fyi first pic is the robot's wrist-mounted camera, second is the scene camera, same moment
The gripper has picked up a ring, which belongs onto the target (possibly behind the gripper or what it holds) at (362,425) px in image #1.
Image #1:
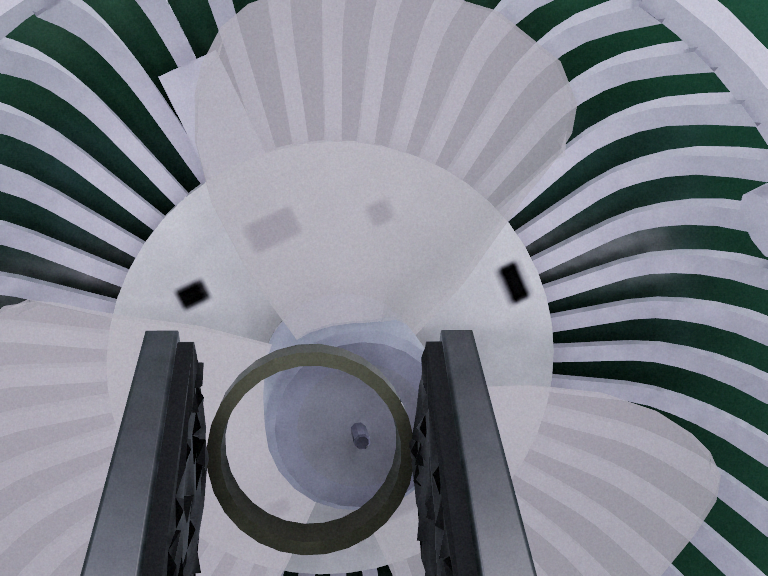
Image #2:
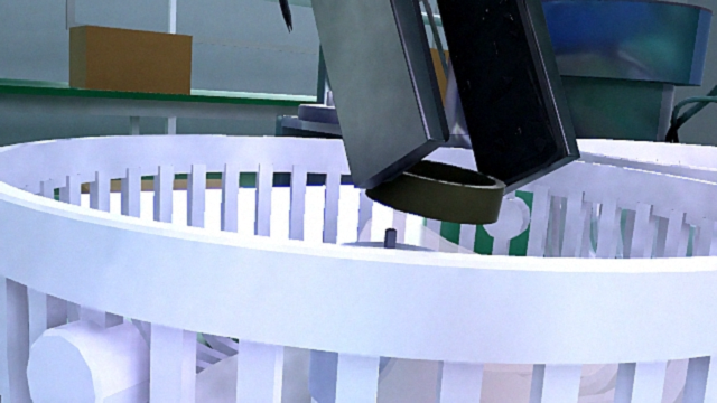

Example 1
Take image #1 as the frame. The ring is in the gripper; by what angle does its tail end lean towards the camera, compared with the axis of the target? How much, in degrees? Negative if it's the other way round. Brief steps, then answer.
If it were straight, the ring would be seen about 21° from end-on
It's seen about 15° from end-on
Its tail end leans 21 - 15 = 6° towards the camera, so its leading end points away from the camera
Answer: 6
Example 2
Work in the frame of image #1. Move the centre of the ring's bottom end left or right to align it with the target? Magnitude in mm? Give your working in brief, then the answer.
Leading end at (311, 440), target at (362, 425)
Gap along the axis ≈ 10.9 mm
Pushed straight on, it lands at (306, 415)
Its miss has a component of 50.8 px left
Scale that way ≈ 6.37 px/mm
Offset = 50.8 / 6.37 = 8.0 mm
Answer: 8.0 mm right
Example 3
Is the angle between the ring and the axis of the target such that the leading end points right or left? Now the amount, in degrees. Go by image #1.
2° right
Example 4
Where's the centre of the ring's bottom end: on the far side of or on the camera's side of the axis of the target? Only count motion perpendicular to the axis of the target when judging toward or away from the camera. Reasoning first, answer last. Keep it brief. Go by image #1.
Image #1: leading end at (311, 440), target at (362, 425)
Image #2: leading end at (431, 204), target at (388, 255)
Let g be the gap along the axis, d the offset away from image #1's camera, and s the offset to the right in image #1
s ≈ -8.0 mm
In image #1 it looks -0.5 mm out along the axis: 0.36 g + 0.93 d + 0.07 s = -0.5
In image #2 it looks 11.5 mm out along the axis: 0.97 g + 0.14 d - 0.18 s = 11.5
Solving: g = 11.0 mm, d = -4.2 mm
Answer: camera's side
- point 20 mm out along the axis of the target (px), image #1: (379, 476)
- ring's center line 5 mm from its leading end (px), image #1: (311, 450)
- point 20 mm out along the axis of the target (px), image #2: (395, 161)
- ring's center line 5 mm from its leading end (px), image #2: (435, 182)
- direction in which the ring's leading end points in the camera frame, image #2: [-0.18, 0.96, 0.20]
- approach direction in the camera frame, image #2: [-0.07, 0.99, 0.15]
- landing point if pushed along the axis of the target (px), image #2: (426, 254)
